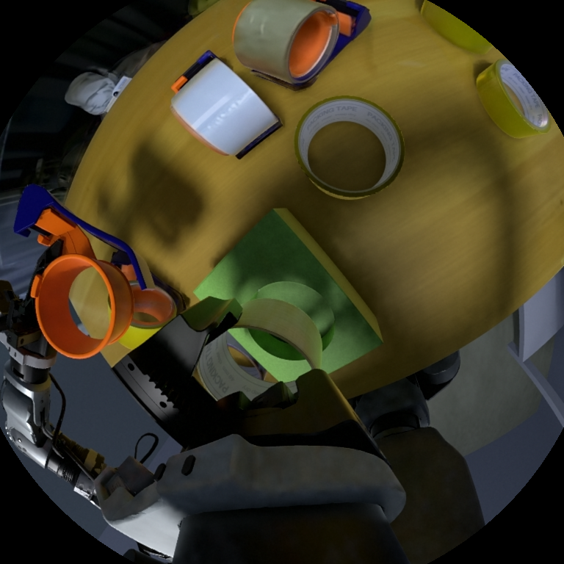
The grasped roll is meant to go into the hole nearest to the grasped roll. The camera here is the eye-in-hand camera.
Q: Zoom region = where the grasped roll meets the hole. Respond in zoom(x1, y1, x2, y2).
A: zoom(160, 230, 360, 430)
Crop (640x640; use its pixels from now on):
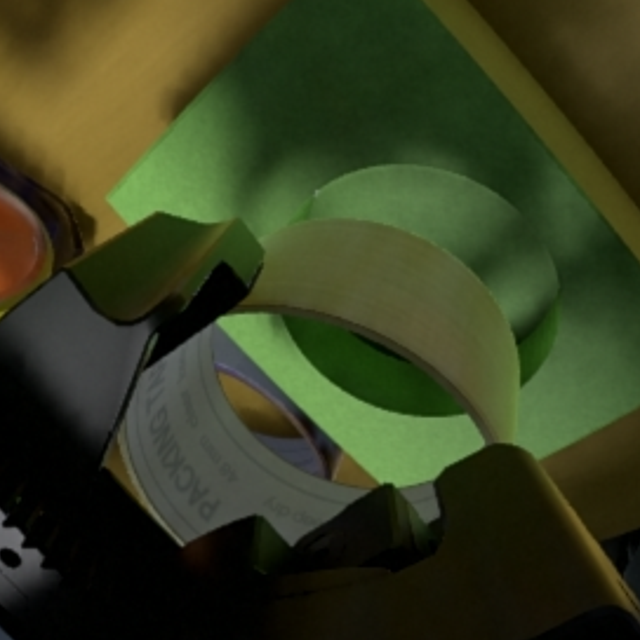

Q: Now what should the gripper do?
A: Swing the grasped roll's back end 5° further from the camera, pivoting on its leading end. Shift the grasped roll 6 mm to the right and 5 mm nearer to the camera. Then slide it straight in.
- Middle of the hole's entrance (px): x=412, y=303
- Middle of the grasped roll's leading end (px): x=354, y=370
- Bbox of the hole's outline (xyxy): [274, 164, 560, 416]
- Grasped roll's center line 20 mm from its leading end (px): x=333, y=416
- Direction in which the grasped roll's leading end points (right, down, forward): [0.19, -0.25, 0.95]
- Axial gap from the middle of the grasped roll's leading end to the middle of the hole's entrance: 31 mm
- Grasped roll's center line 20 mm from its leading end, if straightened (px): x=329, y=421
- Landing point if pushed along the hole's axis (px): x=384, y=308
